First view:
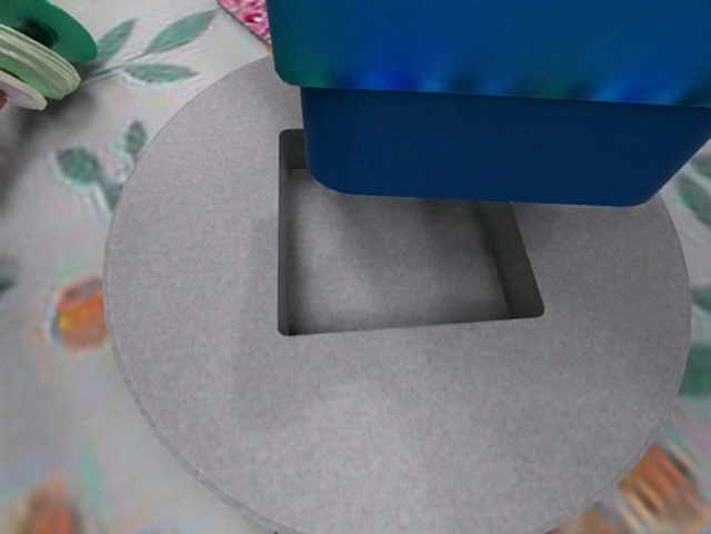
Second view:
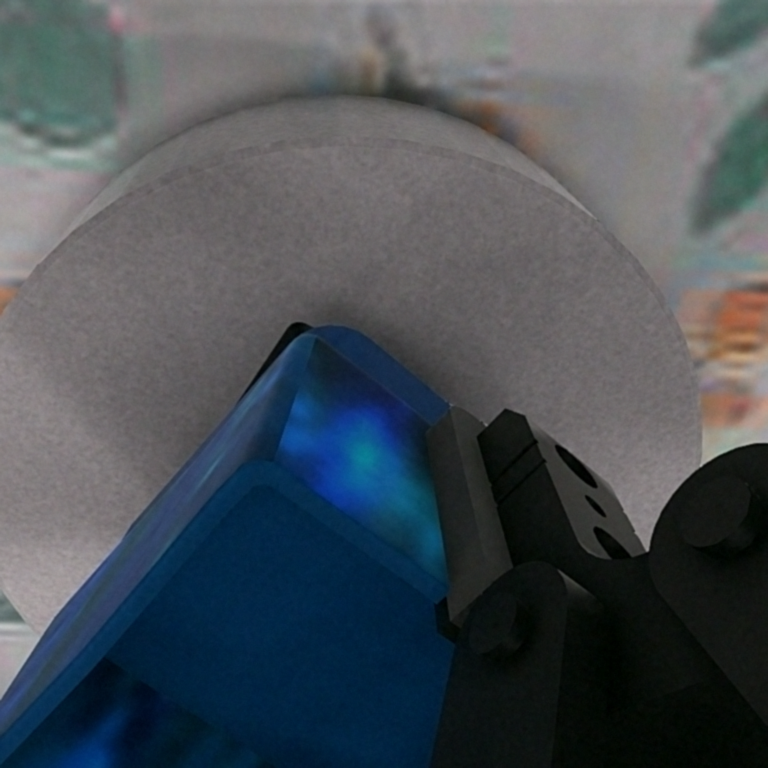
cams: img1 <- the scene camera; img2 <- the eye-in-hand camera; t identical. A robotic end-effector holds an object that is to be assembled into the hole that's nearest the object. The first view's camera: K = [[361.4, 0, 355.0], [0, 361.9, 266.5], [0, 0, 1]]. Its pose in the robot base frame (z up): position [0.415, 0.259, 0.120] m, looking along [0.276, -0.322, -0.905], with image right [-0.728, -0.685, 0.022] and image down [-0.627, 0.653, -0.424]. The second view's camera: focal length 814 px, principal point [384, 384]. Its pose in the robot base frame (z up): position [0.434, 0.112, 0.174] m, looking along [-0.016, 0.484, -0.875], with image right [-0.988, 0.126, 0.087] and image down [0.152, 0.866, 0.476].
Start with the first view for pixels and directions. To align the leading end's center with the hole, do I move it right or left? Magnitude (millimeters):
7.0 mm left

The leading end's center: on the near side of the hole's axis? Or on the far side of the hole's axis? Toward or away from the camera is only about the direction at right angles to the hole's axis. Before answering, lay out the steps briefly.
The first view: leading end at [461, 98], hole at [397, 211]
The second view: leading end at [351, 545], hole at [347, 508]
Let g be the gap along the axis, d the offset away from the first view's camera, and s the offset to the right in the first view
s ≈ 7.0 mm
In the first view it looks 24.6 mm out along the axis: 0.57 g + 0.82 d - 0.05 s = 24.6
In the second view it looks 6.0 mm out along the axis: 0.6 g - 0.68 d - 0.41 s = 6.0
Solving: g = 27.6 mm, d = 11.3 mm
=> Far side

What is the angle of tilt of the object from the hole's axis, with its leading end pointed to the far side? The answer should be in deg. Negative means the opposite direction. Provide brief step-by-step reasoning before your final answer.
If it were straight, the object would be seen about 52° from end-on
It's seen about 61° from end-on
Its back end leans 61 - 52 = 9° to the far side, so its leading end points to the near side
=> -9

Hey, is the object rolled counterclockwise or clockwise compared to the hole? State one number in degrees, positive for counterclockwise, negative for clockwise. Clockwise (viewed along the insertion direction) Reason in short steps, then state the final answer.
Across its leading end, its midline runs from [316, 90] to [604, 105]
Matched to the hole, that would run from [316, 100] to [597, 96]
So it's rolled about 7° clockwise
=> -7
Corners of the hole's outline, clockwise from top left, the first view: [278, 128], [483, 119], [547, 316], [277, 337]
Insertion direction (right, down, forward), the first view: [-0.02, 0.42, 0.91]
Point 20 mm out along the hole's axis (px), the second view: [352, 576]
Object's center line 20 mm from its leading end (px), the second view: [341, 624]
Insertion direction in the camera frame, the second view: [-0.09, -0.48, 0.87]
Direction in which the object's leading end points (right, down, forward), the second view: [0.03, -0.37, 0.93]
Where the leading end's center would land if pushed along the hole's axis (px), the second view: [343, 452]
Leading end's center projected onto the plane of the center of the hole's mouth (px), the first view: [432, 184]

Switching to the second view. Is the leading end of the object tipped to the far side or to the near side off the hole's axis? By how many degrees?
7 degrees to the far side

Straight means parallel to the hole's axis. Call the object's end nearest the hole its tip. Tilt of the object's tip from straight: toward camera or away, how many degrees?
Away, 7°
